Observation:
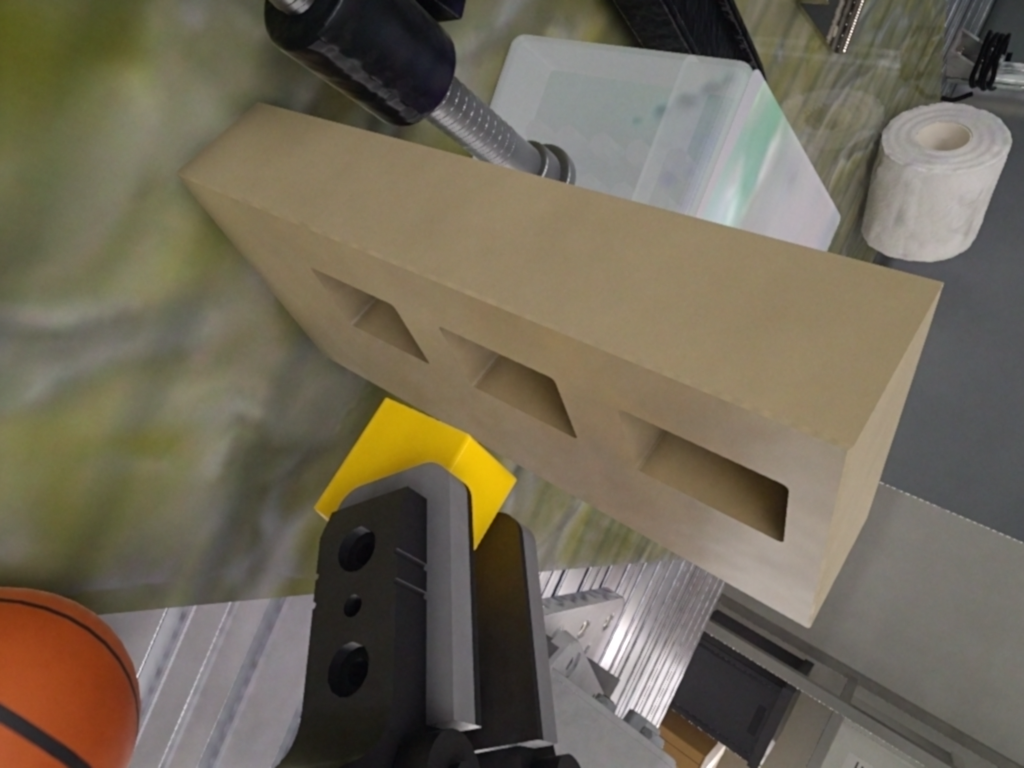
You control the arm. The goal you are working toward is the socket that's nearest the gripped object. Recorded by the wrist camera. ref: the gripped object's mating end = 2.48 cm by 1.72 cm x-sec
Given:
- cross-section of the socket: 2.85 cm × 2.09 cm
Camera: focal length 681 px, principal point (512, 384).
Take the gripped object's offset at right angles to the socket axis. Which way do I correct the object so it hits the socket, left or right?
right
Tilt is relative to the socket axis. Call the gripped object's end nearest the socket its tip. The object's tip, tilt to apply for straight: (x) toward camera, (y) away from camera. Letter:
y
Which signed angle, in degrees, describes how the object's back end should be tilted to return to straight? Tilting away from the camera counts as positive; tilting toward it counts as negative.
-4°
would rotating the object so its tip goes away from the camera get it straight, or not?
yes
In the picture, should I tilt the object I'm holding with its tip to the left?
No
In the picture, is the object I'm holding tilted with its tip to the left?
Yes
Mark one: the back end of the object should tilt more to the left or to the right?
left
